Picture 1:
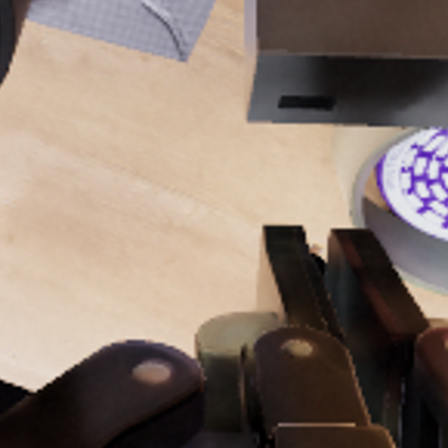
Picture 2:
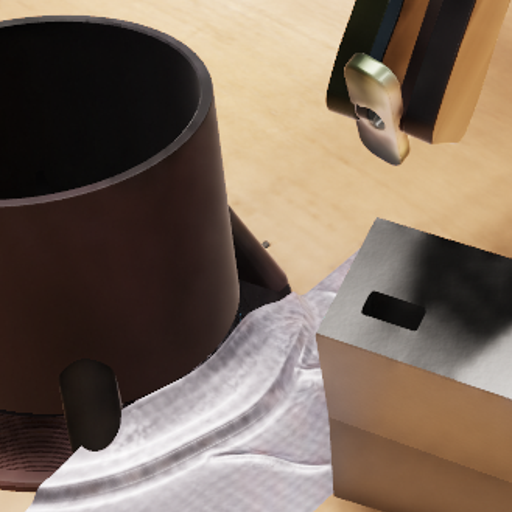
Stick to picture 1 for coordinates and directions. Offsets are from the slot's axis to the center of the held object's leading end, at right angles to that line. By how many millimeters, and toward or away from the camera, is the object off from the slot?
8.9 mm toward the camera.

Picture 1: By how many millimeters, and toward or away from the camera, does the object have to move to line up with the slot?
8.9 mm away from the camera.

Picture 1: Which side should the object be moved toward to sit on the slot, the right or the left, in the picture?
right

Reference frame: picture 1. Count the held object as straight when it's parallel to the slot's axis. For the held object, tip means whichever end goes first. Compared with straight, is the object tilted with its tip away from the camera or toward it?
It's tilted with its tip toward the camera.
